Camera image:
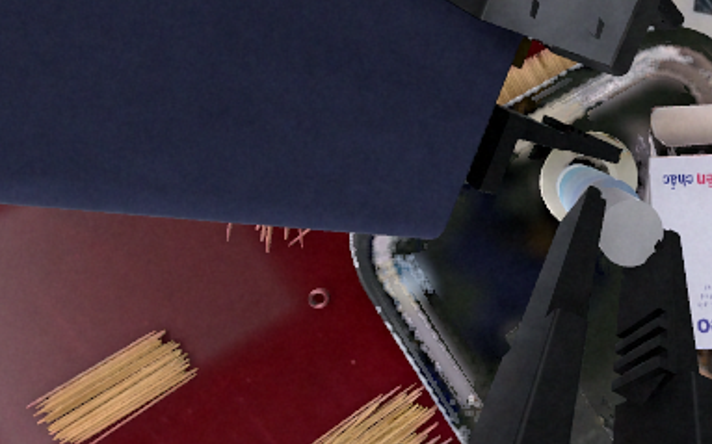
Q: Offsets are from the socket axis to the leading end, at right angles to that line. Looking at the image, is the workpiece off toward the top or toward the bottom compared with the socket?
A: It's off toward the bottom of the image.

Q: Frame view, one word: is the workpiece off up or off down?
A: down

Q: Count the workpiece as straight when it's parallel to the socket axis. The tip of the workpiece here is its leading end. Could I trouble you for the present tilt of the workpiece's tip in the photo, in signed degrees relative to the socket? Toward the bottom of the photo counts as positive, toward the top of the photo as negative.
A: -7°

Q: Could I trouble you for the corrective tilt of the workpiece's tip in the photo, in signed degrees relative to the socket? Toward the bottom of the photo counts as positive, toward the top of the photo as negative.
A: +7°

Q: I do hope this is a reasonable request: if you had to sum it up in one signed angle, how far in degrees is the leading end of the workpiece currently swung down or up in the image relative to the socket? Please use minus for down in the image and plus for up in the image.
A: +7°

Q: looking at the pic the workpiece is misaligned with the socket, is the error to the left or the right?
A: to the left

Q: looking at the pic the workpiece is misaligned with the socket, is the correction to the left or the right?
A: to the right

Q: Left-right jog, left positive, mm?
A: -6.4 mm
